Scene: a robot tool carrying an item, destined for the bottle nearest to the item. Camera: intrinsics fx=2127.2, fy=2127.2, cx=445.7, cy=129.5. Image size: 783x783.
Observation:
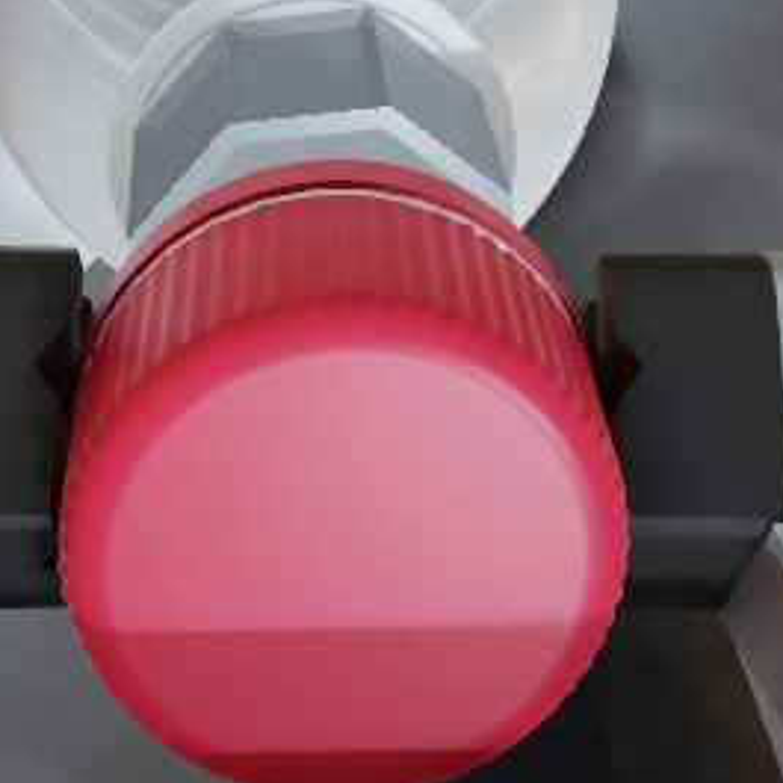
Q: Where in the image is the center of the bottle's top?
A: (329, 289)
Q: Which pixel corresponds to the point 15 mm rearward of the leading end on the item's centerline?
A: (343, 513)
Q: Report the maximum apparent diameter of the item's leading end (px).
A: 509
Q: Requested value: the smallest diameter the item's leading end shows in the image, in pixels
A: 460
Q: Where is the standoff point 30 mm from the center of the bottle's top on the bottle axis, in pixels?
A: (361, 565)
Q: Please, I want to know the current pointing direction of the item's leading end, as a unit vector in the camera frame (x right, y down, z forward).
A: [-0.08, -0.31, 0.95]
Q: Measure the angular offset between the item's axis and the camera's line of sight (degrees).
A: 25
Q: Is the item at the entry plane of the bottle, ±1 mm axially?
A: No
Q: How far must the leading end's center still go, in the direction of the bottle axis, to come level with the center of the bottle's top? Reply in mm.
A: 6.1 mm
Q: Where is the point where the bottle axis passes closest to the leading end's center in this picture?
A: (334, 335)
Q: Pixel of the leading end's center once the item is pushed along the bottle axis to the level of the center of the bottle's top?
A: (330, 348)
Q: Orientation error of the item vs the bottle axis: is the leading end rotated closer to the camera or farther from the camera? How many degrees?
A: 6 degrees farther
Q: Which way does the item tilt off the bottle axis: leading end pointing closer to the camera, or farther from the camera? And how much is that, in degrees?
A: 6 degrees farther
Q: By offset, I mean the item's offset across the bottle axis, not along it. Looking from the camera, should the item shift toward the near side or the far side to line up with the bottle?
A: Near side
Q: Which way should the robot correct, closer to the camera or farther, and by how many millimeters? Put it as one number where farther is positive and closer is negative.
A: -4.3 mm
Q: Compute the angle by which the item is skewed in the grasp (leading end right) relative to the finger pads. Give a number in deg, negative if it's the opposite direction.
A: -2
